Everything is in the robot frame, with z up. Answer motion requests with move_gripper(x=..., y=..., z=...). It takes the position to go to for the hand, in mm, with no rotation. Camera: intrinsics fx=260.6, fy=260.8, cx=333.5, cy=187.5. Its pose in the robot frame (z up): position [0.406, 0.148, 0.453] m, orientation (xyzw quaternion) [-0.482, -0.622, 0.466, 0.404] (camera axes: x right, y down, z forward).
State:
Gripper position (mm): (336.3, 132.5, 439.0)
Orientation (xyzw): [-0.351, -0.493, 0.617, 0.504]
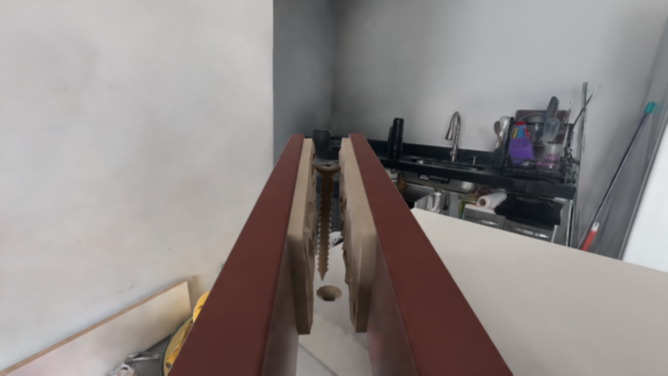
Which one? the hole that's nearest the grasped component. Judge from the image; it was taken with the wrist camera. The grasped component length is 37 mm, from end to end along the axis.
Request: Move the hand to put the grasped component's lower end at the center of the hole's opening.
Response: move_gripper(x=337.5, y=135.2, z=436.4)
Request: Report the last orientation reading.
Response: [-0.351, -0.493, 0.617, 0.504]
